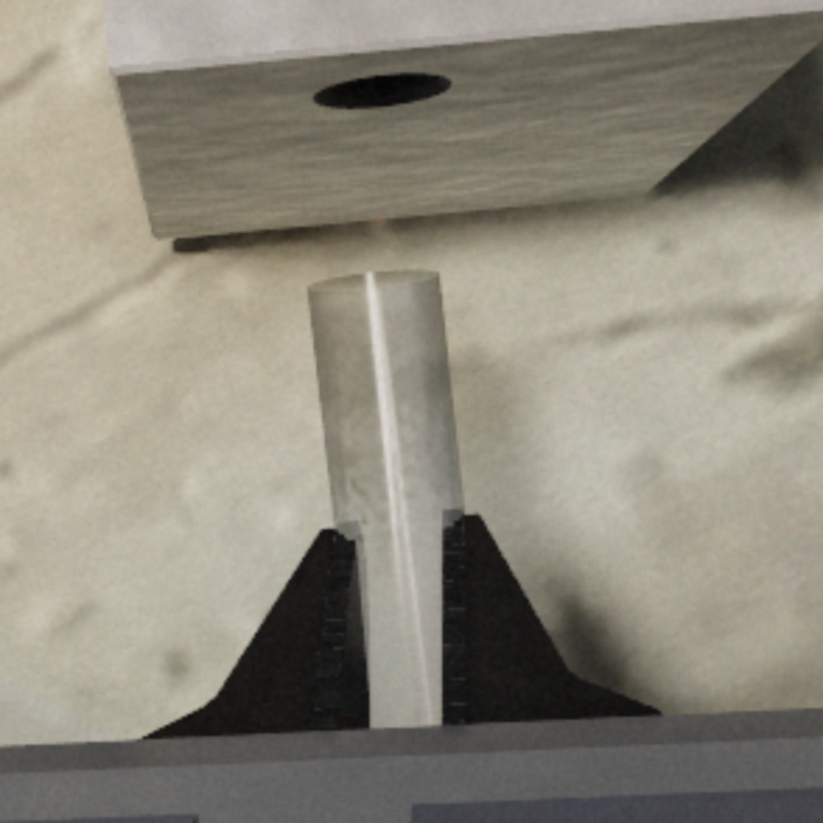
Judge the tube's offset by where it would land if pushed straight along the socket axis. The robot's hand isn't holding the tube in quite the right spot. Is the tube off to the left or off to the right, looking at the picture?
It's off to the left.
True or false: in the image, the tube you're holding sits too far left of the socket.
True
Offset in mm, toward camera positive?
-1.6 mm
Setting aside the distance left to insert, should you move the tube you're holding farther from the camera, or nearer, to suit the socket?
Nearer
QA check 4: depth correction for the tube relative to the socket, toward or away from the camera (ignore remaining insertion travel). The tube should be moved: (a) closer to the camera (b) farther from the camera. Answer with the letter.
a
